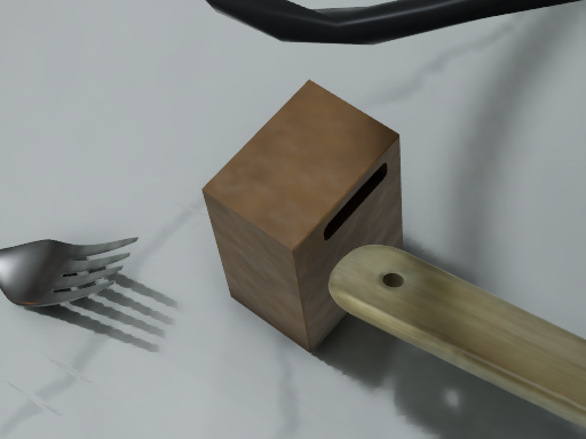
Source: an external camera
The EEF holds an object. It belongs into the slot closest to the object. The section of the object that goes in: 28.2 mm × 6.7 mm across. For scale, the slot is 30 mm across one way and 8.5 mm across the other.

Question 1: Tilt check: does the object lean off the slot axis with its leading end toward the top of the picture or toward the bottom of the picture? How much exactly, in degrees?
down, 6°

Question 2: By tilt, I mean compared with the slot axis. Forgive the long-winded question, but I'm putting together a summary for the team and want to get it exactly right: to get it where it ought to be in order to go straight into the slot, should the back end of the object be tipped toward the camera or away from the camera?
Away

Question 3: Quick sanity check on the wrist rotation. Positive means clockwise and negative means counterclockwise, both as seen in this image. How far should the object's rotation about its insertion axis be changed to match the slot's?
-19°

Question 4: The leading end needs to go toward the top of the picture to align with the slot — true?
yes

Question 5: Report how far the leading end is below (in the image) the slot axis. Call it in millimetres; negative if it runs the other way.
17.7
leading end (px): (341, 263)
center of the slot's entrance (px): (356, 201)
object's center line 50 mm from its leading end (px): (488, 338)
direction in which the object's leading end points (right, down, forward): [-0.80, -0.40, 0.45]
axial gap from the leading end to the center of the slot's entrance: 6.4 mm
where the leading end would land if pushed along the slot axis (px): (324, 252)
